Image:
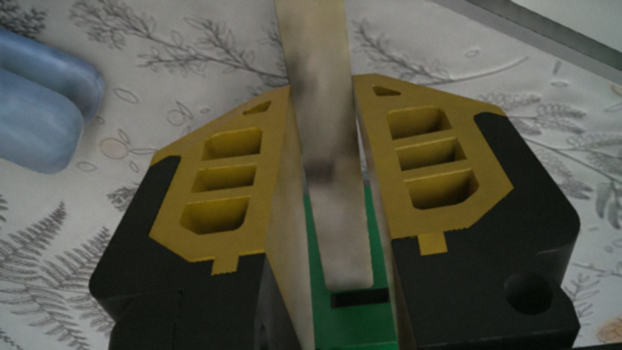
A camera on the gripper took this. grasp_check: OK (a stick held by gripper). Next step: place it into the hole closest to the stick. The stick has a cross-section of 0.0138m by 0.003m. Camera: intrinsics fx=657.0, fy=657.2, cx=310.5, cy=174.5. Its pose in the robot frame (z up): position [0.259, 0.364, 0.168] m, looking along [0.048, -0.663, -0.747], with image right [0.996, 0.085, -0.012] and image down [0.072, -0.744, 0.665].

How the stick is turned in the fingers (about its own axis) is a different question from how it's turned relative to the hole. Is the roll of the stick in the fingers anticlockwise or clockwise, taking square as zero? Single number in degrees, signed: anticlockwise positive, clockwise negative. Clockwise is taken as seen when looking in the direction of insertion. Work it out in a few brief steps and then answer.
Across its leading end, its midline runs from (326, 288) to (373, 284)
Square in the fingers, that would run from (326, 288) to (373, 283)
So it's rolled about 2° clockwise
Answer: -2
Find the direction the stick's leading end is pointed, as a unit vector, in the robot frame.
[0.21, -0.98, -0.01]
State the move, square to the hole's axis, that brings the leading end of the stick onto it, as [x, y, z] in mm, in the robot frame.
[2.6, 0.8, 1.9]
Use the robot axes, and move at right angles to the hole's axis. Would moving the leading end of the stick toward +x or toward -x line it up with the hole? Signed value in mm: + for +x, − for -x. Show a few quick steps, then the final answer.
Move to the right ≈ 2.4 mm, along [0.94, 0.29, -0.17]
Move away from the viewer ≈ -2.4 mm, along [-0.16, -0.05, -0.99]
x: 2.4 × 0.94 + -2.4 × -0.16 = 2.6 mm
Answer: 2.6
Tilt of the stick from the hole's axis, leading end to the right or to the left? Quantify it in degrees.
left, 4 deg
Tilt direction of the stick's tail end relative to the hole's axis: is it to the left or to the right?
right
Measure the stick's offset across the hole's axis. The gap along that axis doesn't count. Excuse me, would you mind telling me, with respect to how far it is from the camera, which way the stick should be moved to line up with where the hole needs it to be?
Nearer the camera
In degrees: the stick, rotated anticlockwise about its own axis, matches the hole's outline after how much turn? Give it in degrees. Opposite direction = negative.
-2
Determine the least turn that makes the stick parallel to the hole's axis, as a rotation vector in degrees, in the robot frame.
[-1, 0, 5]
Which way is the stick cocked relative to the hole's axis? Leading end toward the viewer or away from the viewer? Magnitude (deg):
away, 1 deg
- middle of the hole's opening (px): (361, 297)
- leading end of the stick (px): (349, 286)
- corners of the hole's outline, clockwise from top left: (335, 294), (387, 288), (388, 301), (335, 307)
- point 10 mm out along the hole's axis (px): (355, 276)
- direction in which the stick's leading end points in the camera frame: [0.13, 0.73, 0.67]
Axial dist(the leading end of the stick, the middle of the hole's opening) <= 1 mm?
no
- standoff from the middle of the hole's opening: 3.6 mm
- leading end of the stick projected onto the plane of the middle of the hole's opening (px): (351, 293)
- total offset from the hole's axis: 3.4 mm
